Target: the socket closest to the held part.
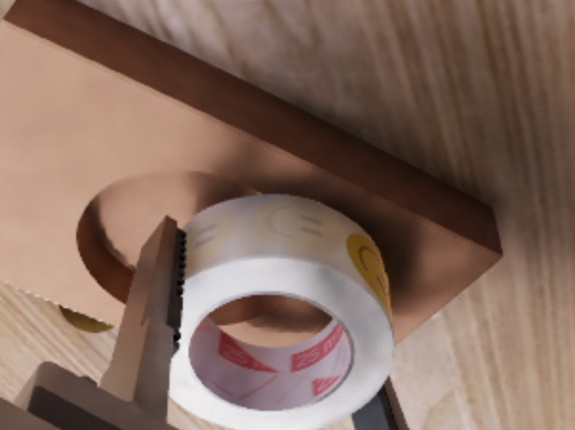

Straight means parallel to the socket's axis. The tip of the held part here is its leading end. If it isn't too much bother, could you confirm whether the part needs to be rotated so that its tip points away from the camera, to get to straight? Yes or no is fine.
No
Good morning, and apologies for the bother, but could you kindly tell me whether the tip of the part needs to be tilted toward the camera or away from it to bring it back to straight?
Toward
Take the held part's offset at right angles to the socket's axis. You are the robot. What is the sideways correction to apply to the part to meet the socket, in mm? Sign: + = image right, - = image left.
-26 mm
